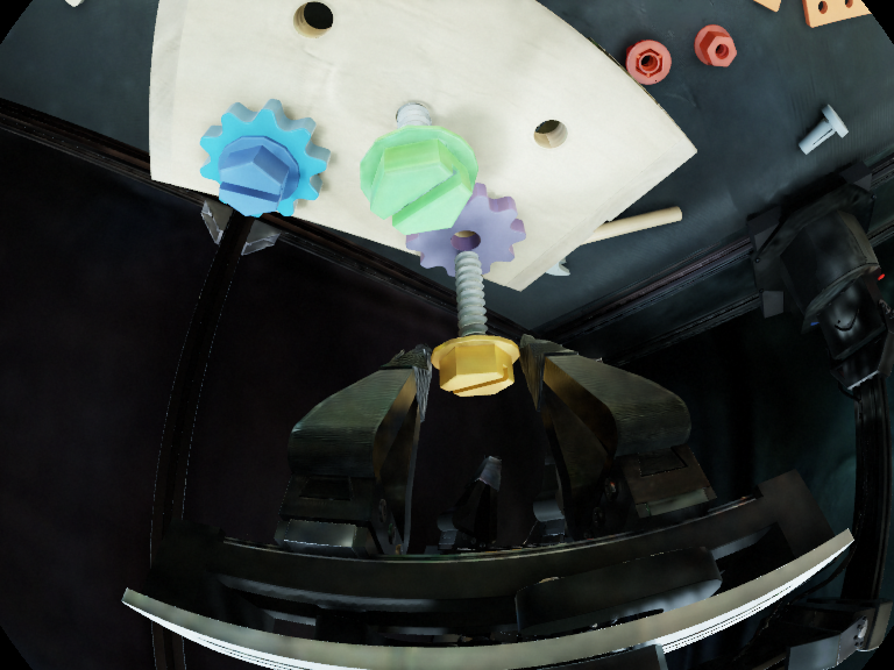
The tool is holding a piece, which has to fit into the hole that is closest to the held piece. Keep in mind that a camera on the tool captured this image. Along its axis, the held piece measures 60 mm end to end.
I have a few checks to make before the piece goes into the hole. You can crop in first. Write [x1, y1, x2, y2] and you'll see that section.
[360, 190, 520, 350]
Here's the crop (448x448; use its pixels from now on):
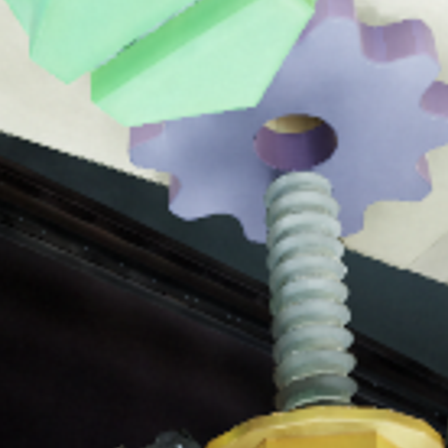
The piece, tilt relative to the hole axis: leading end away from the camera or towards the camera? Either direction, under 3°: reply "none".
none
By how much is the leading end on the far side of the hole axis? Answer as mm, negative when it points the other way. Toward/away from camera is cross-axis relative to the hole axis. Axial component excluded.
4
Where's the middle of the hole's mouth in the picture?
(295, 143)
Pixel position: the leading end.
(298, 190)
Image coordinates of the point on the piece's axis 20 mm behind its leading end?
(306, 294)
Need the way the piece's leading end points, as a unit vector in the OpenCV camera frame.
[-0.03, -0.89, 0.46]
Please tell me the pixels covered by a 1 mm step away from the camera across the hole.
4.2
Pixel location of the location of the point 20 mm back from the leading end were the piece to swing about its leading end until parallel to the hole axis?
(305, 293)
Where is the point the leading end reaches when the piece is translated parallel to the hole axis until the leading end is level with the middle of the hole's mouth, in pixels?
(295, 161)
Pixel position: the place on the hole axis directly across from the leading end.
(298, 172)
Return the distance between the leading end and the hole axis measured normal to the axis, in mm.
4
